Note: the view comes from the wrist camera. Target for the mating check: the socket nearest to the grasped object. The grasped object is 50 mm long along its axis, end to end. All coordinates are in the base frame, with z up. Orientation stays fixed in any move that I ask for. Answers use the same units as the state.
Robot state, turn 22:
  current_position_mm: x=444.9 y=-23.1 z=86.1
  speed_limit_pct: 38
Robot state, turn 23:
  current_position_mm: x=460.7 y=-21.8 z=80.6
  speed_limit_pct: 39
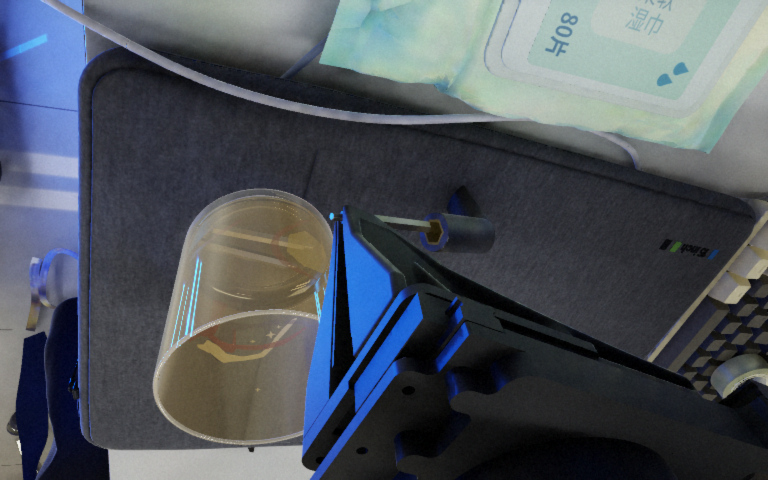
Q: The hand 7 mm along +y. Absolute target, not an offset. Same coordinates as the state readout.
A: x=460.7 y=-14.8 z=80.6
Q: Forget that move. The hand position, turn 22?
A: x=444.9 y=-23.1 z=86.1
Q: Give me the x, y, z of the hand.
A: x=460.7 y=-21.8 z=80.6
